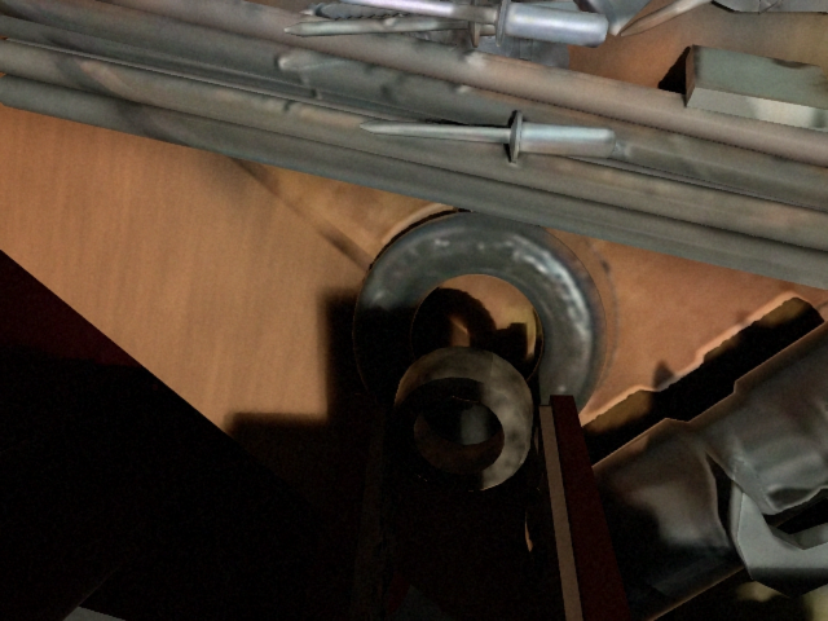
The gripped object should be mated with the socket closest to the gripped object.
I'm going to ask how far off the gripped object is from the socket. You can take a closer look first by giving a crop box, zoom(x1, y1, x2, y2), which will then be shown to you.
zoom(310, 250, 650, 590)
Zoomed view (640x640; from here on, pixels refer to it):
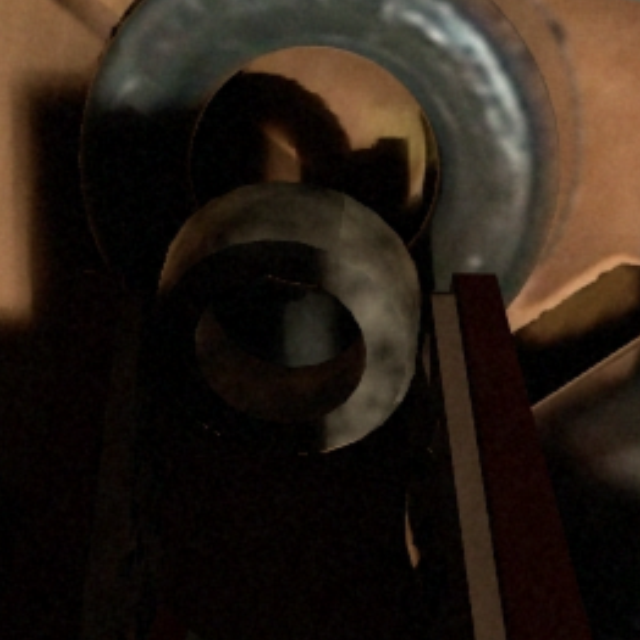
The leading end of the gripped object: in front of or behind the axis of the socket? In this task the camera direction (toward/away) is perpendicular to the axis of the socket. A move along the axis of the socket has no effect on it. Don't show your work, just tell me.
Behind
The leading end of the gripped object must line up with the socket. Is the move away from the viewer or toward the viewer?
Toward
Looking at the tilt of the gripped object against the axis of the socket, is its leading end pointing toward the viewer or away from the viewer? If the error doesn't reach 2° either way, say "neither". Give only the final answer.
Toward
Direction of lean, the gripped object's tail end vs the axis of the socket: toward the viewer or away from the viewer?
Away
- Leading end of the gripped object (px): (288, 299)
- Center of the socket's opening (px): (309, 179)
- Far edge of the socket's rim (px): (275, 324)
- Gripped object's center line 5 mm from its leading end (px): (283, 329)
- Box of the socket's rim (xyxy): [153, 22, 470, 328]
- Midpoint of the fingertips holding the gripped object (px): (286, 360)
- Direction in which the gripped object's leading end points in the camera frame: [0.17, -0.36, 0.92]
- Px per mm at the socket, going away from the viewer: 9.2
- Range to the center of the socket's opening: 11.8 cm
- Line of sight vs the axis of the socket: 14°
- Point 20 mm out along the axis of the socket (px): (295, 234)
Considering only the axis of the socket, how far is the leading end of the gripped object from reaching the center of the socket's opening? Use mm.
Can't tell exactly when looking along the axis: about 16 to 29 mm. A side view would settle it.
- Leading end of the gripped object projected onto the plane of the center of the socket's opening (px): (303, 232)
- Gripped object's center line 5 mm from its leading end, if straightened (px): (284, 319)
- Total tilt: 10°
